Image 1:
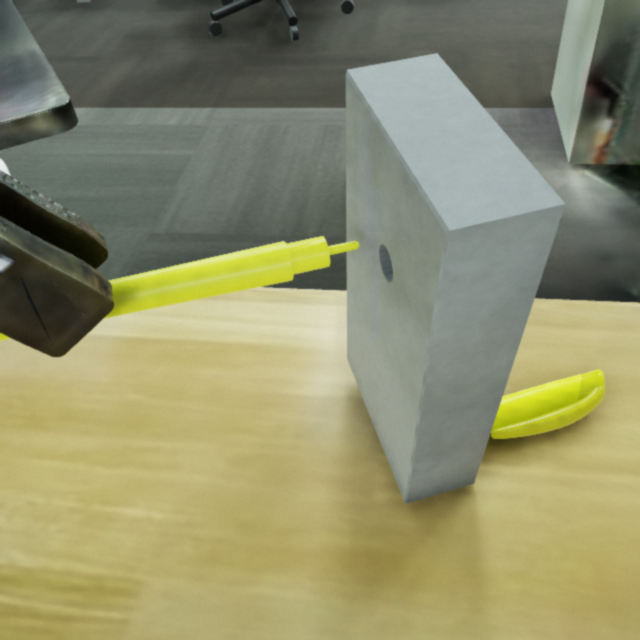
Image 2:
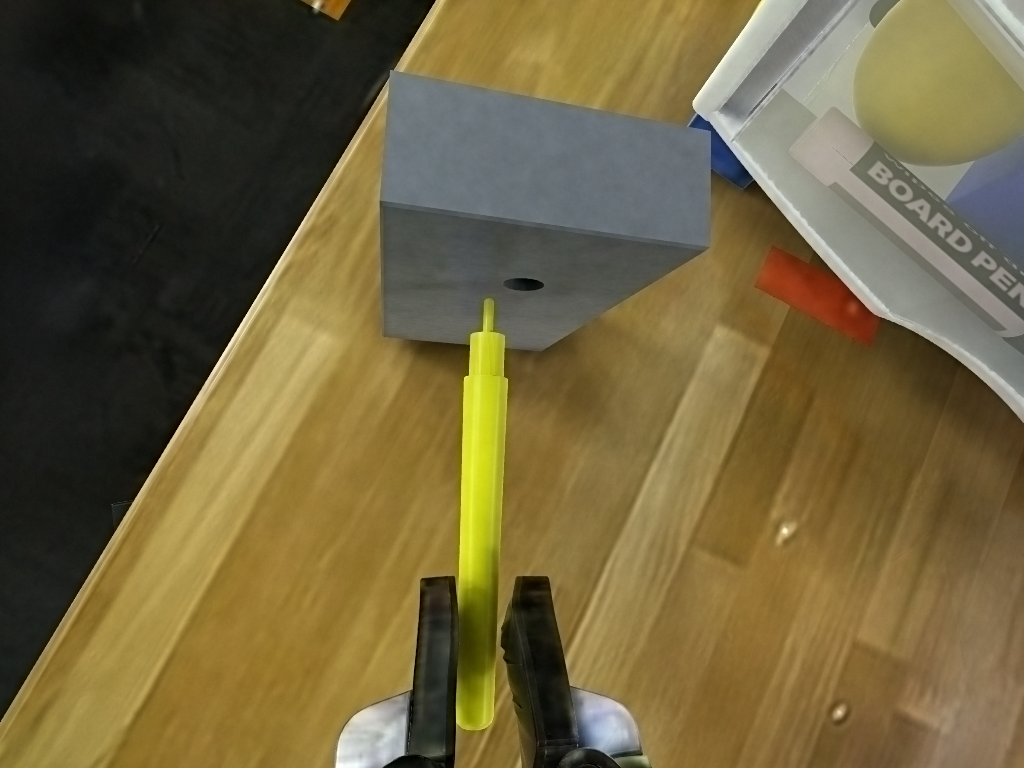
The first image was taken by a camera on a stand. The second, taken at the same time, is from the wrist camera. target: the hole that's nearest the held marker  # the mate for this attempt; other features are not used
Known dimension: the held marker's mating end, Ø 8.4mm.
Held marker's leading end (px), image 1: [359, 244]
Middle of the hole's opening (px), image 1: [386, 263]
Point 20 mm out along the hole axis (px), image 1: [314, 280]
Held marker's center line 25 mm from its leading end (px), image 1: [270, 263]
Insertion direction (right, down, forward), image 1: [0.96, -0.24, 0.16]
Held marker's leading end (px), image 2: [489, 298]
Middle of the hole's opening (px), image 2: [523, 284]
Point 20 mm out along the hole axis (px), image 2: [519, 362]
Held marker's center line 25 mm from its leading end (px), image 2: [485, 397]
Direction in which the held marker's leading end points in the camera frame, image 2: [0.03, -0.99, 0.15]
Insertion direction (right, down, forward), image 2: [0.05, -0.99, 0.12]
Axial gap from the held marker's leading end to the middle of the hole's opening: 5 mm
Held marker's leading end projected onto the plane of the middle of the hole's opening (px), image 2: [490, 280]
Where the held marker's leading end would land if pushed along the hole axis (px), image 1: [375, 240]
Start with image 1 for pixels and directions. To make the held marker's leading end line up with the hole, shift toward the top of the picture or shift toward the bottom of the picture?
Down
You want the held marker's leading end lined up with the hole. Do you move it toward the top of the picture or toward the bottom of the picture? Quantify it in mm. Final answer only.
7 mm down
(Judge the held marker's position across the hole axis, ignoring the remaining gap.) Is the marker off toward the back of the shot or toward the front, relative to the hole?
Toward the back
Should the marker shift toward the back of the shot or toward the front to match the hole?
Toward the front
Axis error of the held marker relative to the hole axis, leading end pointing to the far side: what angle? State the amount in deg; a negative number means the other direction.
+2
